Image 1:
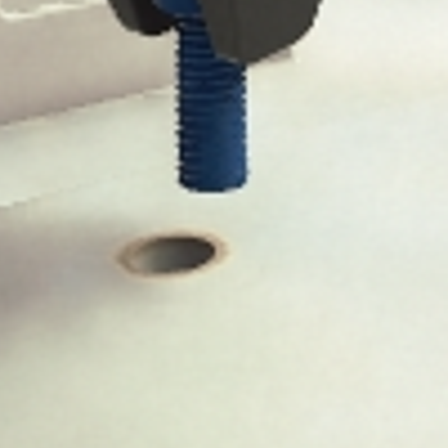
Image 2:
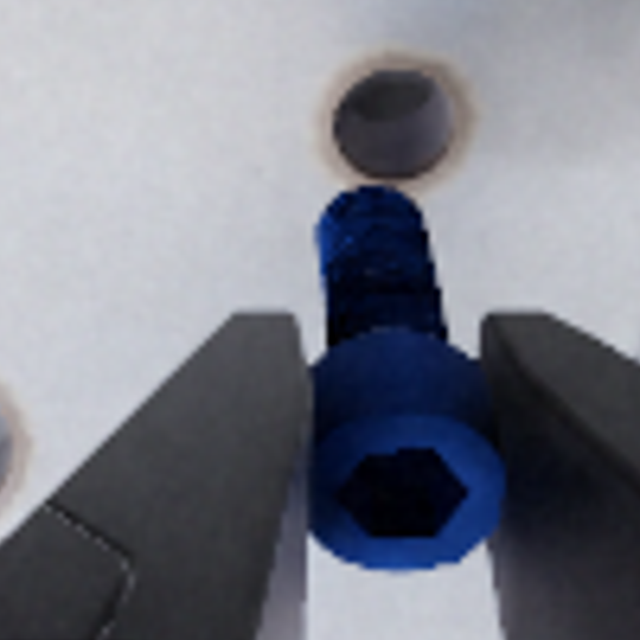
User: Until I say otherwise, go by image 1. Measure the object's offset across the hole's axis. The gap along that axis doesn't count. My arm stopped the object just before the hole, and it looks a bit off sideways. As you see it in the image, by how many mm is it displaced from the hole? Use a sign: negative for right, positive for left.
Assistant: -4.7 mm

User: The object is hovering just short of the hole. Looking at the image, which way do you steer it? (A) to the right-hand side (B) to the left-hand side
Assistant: B

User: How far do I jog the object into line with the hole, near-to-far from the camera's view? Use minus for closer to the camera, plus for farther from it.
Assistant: -1.2 mm

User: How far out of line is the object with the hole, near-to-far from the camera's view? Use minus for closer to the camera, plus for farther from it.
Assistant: +1.2 mm
